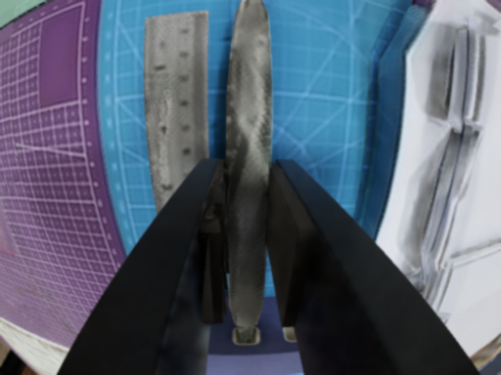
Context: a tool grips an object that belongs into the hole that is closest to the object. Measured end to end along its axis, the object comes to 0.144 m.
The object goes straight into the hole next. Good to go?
Not yet. Swing the object's tail end 7° toward the camera, pivoting on its leading end. Shift the object 4.5 mm away from the camera. Then push it straight in.
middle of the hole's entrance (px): (246, 335)
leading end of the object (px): (245, 342)
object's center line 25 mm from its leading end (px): (245, 308)
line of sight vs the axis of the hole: 32°
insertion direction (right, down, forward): [-0.01, 0.93, 0.37]
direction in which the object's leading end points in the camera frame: [-0.02, 0.97, 0.25]
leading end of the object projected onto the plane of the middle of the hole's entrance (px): (245, 342)
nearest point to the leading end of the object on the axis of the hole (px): (246, 335)
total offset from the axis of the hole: 4.5 mm
